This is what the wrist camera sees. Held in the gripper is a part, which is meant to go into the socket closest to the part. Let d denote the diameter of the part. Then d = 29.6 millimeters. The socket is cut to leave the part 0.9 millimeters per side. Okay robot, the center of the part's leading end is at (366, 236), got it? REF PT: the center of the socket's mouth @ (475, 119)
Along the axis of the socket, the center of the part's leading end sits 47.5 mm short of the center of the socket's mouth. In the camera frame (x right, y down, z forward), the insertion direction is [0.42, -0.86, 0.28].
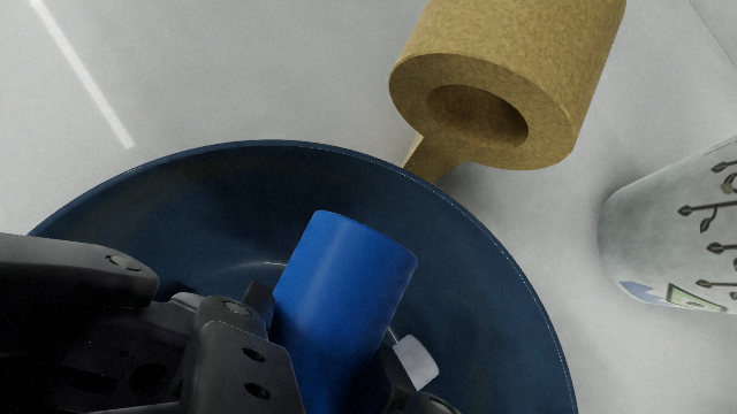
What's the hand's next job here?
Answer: Tilt the part's rear end 4.1° toward the camera, pivoting on its leading end. Shift the part 14 mm right and 6 mm away from the camera. Then push it straight in.
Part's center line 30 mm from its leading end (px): (313, 344)
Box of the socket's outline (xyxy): [426, 84, 528, 149]
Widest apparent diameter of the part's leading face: 115 px
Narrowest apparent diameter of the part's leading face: 18 px
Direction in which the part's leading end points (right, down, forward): [0.43, -0.88, 0.21]
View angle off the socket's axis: 60.2°
